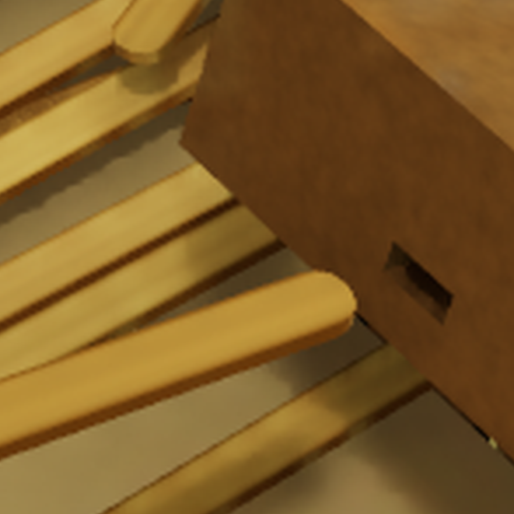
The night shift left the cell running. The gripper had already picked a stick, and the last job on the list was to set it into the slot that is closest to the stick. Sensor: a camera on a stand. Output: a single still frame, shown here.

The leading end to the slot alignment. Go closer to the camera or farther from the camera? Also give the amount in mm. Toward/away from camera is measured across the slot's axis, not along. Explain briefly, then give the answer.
Leading end at (347, 294), slot at (418, 283)
Gap along the axis ≈ 7.1 mm
Pushed straight in, it lands at (424, 272)
Its miss has a component of 9.3 px closer to the camera
Scale that way ≈ 10.17 px/mm
Offset = 9.3 / 10.17 = 0.9 mm
=> farther, 0.9 mm

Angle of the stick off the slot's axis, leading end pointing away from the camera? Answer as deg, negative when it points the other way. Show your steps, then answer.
If it were straight, the stick would be seen about 49° from end-on
It's seen about 65° from end-on
Its tail end leans 65 - 49 = 16° farther from the camera, so its leading end points closer to the camera
=> -16

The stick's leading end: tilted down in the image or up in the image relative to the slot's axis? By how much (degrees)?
up, 3°
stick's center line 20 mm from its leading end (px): (75, 392)
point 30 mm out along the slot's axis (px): (68, 386)
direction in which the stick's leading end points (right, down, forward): [0.84, -0.33, 0.42]
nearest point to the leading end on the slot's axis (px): (341, 305)
